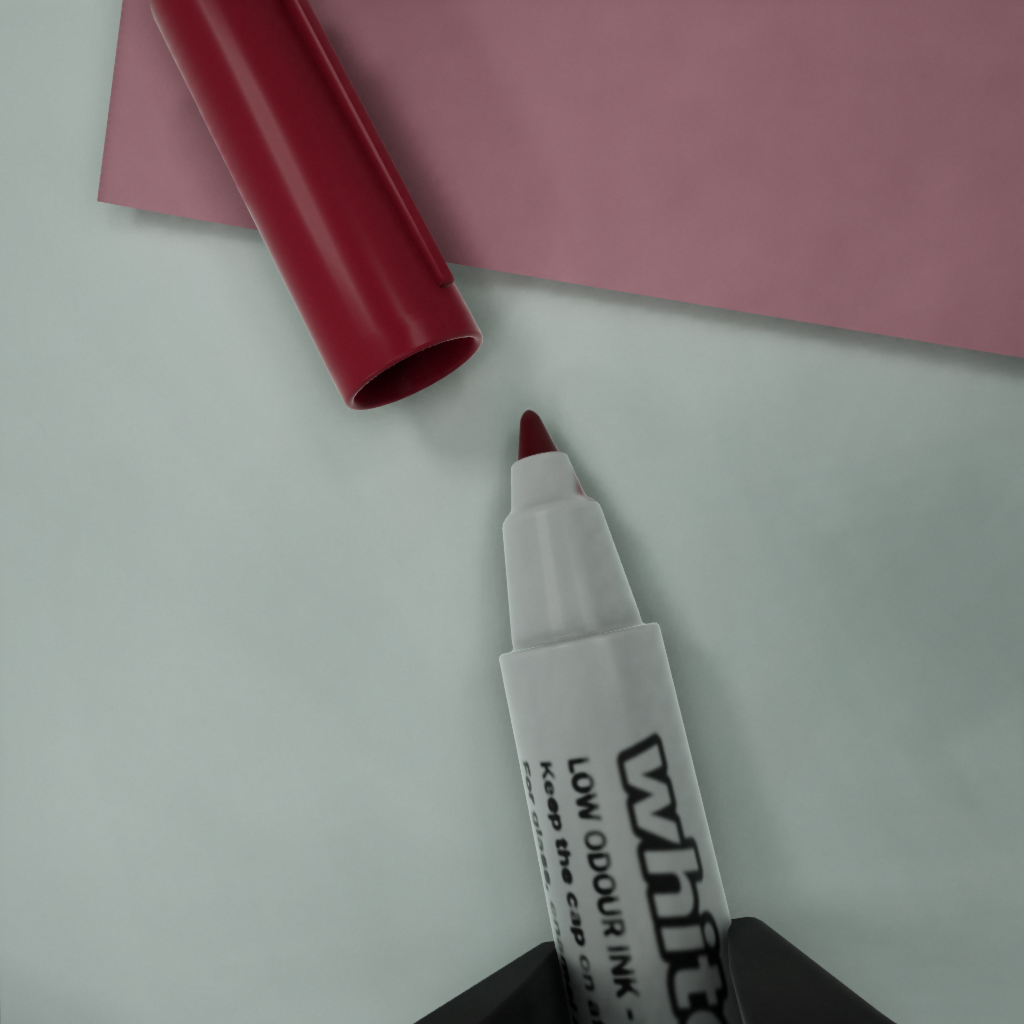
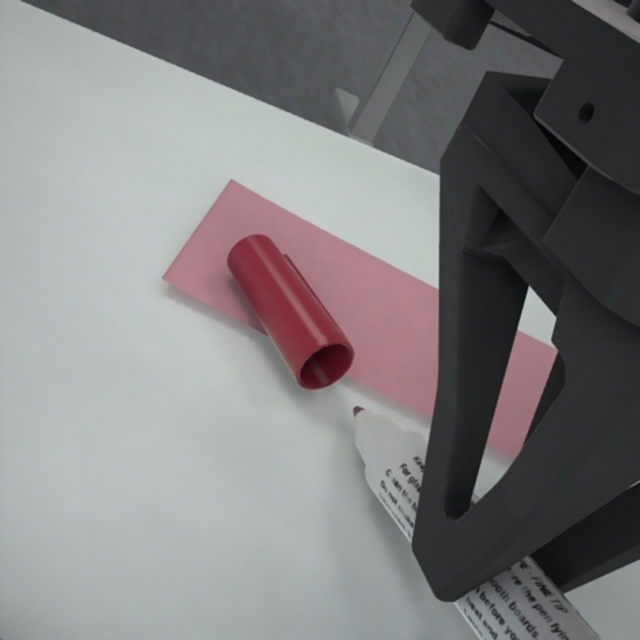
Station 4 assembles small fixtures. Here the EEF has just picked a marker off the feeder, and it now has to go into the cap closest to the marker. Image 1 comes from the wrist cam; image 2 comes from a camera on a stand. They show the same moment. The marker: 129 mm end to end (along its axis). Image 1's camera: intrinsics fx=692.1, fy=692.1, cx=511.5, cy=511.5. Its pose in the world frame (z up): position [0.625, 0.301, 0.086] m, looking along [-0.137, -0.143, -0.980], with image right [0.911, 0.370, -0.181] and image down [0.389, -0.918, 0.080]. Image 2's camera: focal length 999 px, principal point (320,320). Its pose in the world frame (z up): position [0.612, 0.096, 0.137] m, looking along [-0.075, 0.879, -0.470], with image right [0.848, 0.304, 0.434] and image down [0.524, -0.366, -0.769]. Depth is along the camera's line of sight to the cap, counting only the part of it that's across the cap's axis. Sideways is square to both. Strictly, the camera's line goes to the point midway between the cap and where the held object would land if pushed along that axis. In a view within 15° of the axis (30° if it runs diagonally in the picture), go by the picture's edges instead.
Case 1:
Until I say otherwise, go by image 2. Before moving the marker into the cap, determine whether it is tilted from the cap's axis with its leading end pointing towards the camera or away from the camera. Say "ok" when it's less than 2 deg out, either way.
Away

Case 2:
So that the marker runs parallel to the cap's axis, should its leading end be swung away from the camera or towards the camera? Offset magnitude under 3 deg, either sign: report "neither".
Towards
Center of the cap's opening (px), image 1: (416,374)
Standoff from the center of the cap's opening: 8 mm
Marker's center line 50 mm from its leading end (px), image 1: (635,904)
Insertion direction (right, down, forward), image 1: [-0.46, -0.89, 0.01]
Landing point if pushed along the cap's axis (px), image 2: (340,385)
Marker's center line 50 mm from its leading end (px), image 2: (452,529)
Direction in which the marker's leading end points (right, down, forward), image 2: [-0.36, -0.41, 0.84]
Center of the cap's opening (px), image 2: (326,366)
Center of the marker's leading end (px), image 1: (527,407)
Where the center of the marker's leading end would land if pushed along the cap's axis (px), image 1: (494,344)
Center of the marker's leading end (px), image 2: (354,407)

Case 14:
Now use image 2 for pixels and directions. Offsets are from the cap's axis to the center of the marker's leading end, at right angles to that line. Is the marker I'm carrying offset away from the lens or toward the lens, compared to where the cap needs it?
It's offset away from the lens.

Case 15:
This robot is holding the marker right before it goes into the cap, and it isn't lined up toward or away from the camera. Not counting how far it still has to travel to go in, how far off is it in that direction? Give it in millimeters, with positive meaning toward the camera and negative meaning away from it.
-10 mm
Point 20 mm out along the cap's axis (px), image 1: (507,548)
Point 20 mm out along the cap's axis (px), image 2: (366,426)

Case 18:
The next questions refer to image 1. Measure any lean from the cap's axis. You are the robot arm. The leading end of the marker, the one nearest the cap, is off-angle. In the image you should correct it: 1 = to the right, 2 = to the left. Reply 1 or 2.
2

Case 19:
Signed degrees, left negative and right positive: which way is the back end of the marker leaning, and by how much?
-15°
